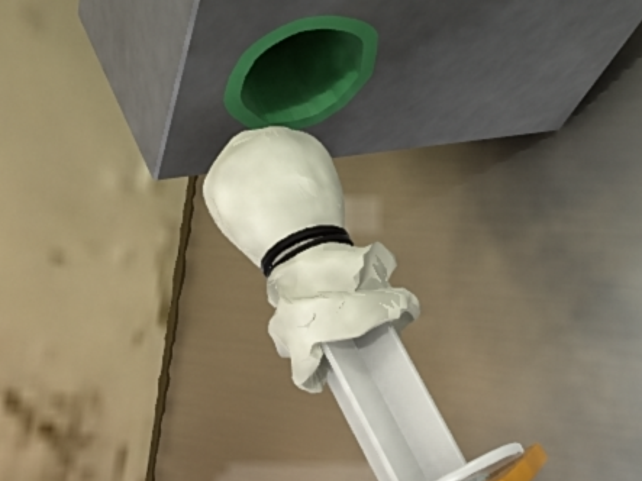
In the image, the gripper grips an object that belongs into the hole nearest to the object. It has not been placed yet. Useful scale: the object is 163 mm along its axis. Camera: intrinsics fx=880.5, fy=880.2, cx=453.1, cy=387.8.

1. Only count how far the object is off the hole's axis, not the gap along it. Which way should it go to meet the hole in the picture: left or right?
Right
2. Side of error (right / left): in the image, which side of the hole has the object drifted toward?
Left
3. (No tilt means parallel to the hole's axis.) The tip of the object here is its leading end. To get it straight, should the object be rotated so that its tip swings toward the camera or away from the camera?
Away from the camera
